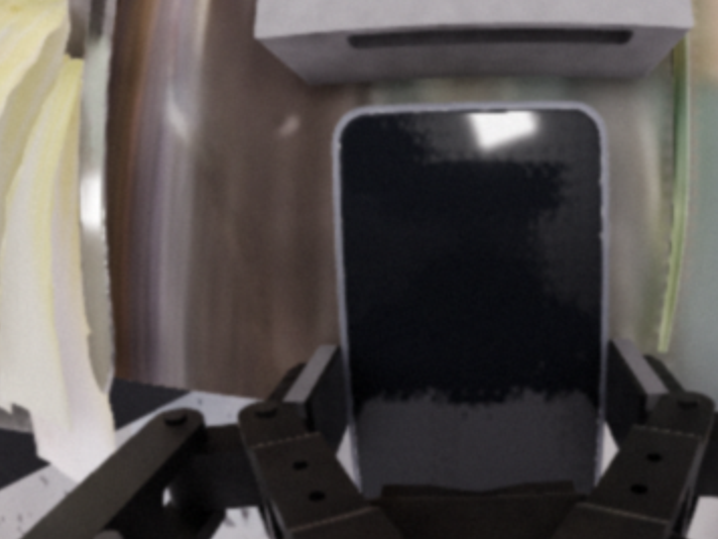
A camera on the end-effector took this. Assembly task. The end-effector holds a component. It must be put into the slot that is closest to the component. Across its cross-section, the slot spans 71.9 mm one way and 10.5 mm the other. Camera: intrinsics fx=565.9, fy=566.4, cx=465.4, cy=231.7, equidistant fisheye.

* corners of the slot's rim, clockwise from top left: (343, 35), (636, 30), (626, 44), (352, 49)
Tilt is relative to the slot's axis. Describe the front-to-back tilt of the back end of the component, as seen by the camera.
Leaning away from the camera
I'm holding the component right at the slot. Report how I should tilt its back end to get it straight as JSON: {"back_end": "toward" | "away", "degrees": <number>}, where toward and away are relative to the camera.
{"back_end": "toward", "degrees": 5.0}
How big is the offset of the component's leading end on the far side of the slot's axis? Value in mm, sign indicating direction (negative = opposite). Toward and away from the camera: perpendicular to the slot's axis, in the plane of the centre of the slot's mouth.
7.1
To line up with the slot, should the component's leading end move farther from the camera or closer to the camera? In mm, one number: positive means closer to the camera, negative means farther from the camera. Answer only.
7.1
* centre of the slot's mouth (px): (489, 36)
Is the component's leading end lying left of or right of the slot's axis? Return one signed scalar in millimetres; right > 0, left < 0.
-5.5
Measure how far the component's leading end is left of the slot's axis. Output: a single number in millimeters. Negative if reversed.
5.5
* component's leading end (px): (469, 103)
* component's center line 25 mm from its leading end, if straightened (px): (471, 200)
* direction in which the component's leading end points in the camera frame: [-0.02, -1.00, -0.07]
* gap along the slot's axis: 15.6 mm
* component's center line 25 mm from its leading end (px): (471, 201)
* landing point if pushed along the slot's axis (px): (468, 45)
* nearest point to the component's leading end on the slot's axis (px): (491, 96)
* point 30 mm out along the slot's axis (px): (492, 154)
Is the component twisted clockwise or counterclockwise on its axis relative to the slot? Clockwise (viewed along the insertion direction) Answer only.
clockwise
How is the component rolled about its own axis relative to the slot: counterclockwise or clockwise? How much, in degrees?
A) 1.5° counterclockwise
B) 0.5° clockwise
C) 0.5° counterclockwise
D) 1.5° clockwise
D
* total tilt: 5.0°
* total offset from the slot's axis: 8.9 mm
